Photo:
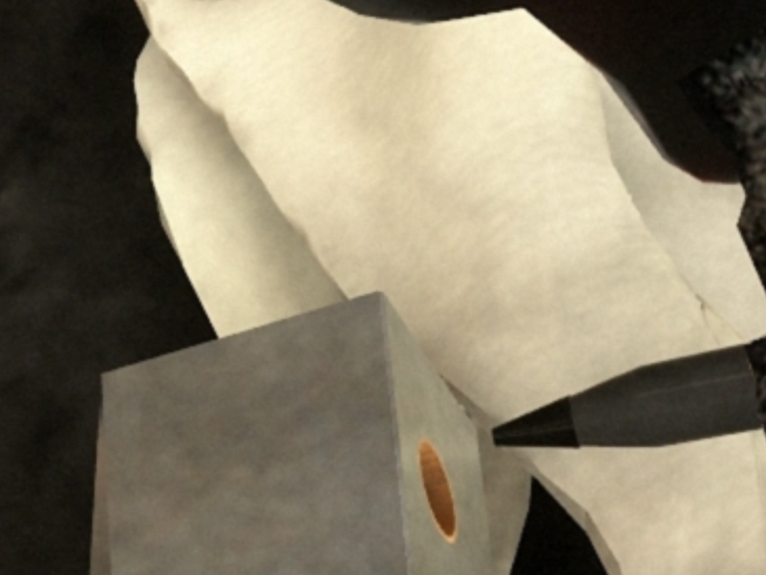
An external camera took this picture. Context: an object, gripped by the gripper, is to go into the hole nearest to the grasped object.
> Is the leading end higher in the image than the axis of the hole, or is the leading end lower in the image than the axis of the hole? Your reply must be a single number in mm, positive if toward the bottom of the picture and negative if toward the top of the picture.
-4.3
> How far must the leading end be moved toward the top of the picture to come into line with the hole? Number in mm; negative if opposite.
-4.3
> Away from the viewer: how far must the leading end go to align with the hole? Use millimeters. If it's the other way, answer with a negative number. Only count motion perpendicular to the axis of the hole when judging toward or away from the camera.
5.2
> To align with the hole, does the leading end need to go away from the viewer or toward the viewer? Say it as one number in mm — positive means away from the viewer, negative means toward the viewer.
5.2
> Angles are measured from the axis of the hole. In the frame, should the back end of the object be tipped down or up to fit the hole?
up
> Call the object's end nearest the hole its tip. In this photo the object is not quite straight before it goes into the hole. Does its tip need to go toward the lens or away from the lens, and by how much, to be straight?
Away from the lens, 7°
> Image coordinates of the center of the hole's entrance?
x=437, y=489
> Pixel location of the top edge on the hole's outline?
x=424, y=442
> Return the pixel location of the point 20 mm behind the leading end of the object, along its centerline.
x=658, y=404
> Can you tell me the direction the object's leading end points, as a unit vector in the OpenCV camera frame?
[-0.96, 0.19, 0.20]
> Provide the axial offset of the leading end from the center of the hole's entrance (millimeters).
9.7
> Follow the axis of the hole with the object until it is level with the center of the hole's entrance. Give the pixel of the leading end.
x=417, y=458
